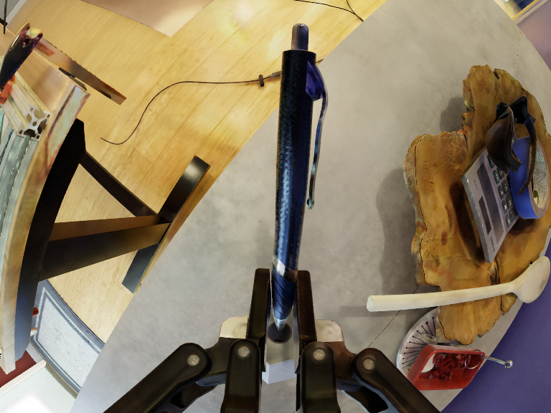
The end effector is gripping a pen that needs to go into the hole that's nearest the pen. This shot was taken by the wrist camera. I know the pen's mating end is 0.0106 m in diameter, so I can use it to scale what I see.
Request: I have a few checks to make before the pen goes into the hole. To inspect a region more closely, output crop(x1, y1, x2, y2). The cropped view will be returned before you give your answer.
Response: crop(240, 260, 340, 360)
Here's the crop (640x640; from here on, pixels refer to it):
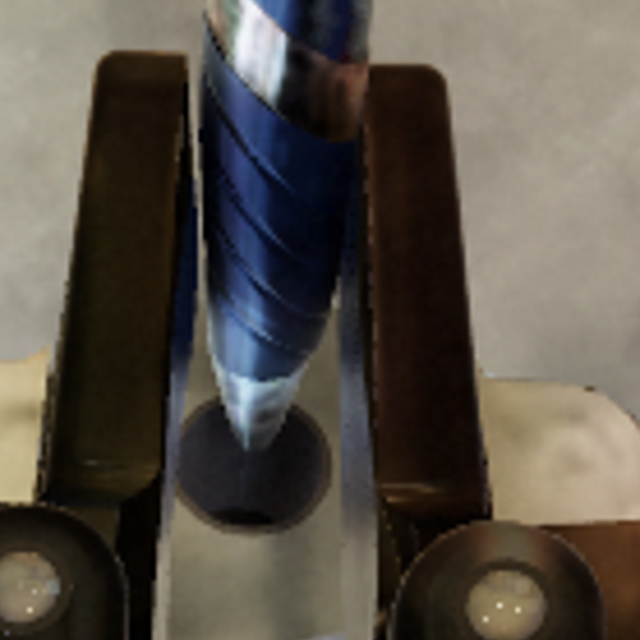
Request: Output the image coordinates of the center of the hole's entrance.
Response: x=249, y=462
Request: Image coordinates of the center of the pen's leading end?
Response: x=254, y=440
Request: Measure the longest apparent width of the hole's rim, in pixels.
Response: 148
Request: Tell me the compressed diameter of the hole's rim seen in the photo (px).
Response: 127
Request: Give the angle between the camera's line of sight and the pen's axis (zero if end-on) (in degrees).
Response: 35
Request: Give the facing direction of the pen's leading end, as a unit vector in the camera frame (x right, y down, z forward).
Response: [-0.04, 0.89, 0.45]
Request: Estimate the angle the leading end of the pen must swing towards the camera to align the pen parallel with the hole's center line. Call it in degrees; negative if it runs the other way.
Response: -7
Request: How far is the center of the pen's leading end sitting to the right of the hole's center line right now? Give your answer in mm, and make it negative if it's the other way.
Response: 0
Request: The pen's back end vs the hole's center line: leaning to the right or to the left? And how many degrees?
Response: 1° left
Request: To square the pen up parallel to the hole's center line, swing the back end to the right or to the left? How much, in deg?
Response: 1° right
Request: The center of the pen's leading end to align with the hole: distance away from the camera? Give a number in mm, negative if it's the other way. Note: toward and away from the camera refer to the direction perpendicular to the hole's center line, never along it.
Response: -2
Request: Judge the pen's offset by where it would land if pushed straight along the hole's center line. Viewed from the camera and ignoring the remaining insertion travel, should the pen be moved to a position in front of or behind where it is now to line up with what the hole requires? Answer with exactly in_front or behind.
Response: in_front
